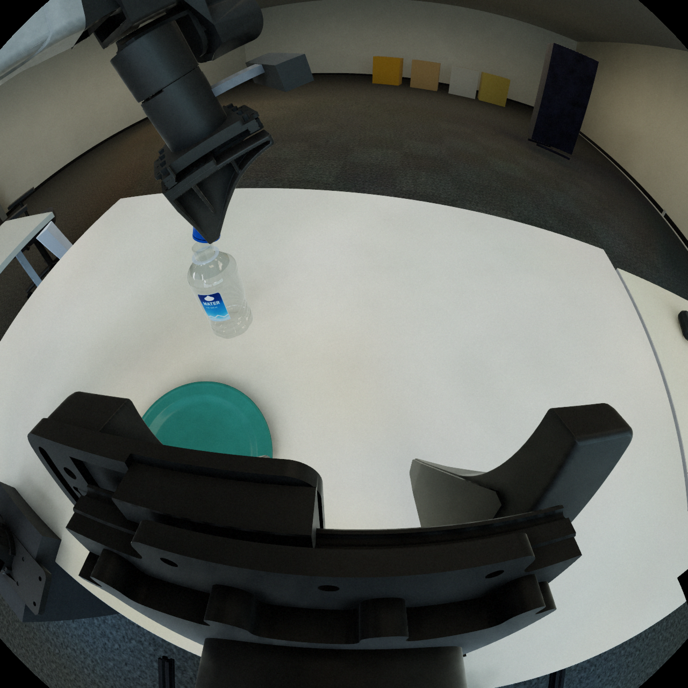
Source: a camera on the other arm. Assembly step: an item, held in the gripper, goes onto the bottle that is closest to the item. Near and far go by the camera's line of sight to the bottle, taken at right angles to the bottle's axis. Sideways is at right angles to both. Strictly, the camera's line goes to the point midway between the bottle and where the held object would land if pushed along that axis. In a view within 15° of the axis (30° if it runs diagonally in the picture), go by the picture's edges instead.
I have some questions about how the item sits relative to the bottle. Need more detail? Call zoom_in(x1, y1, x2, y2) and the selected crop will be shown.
zoom_in(160, 190, 260, 290)
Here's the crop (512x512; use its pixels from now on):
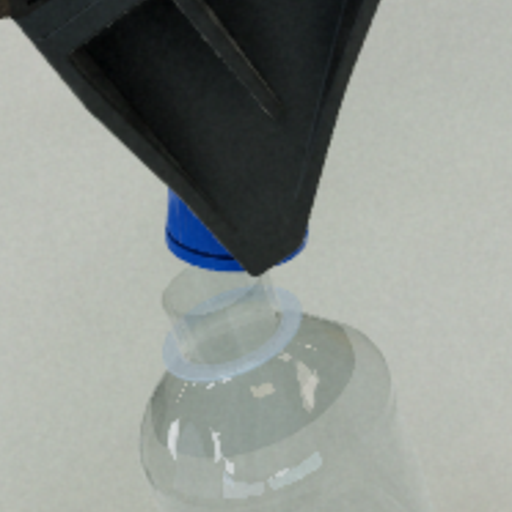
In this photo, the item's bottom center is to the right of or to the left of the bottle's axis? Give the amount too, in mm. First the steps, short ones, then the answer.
Bottom at [236, 237], bottle at [213, 284]
Gap along the axis ≈ 8.6 mm
Pushed straight on, it lands at [247, 269]
Its miss has a component of 36.9 px to the right
Scale that way ≈ 4.75 px/mm
Offset = 36.9 / 4.75 = 7.8 mm
Answer: 7.8 mm right
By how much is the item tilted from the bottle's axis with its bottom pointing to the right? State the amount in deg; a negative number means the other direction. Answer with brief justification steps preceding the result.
Bottom at [236, 237]
10 mm back along its center line: [239, 194]
If it were straight, that would be at [223, 198]
The difference has a component of 16.2 px to the right
At about 4.91 px/mm, that's 16.2 / 4.91 = 3.3 mm
Its tail end leans asin(3.3 / 10) = 19° that way, so its bottom points to the left
Answer: -19
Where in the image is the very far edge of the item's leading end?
[224, 205]
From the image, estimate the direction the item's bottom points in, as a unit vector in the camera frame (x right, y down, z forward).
[-0.29, 0.67, 0.68]
